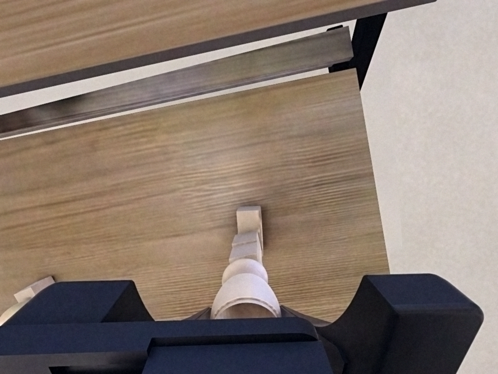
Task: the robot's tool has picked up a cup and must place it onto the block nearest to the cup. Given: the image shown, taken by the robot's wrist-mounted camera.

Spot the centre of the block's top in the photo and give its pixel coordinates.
(245, 270)

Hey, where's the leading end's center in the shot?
(245, 279)

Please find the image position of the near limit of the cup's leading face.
(247, 258)

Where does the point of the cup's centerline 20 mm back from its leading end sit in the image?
(245, 294)

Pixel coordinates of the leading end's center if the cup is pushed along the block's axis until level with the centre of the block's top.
(246, 267)

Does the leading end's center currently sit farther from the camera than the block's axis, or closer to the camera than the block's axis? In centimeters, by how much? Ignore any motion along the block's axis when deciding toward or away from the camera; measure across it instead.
0.27 cm closer

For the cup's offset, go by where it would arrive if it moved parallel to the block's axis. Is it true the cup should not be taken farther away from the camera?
No

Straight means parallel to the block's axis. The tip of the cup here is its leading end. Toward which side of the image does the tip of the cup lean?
Left

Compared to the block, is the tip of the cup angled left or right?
Left.

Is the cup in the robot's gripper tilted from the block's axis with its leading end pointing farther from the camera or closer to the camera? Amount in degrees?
2 deg farther

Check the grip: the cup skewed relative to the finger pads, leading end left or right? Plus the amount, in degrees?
0 deg
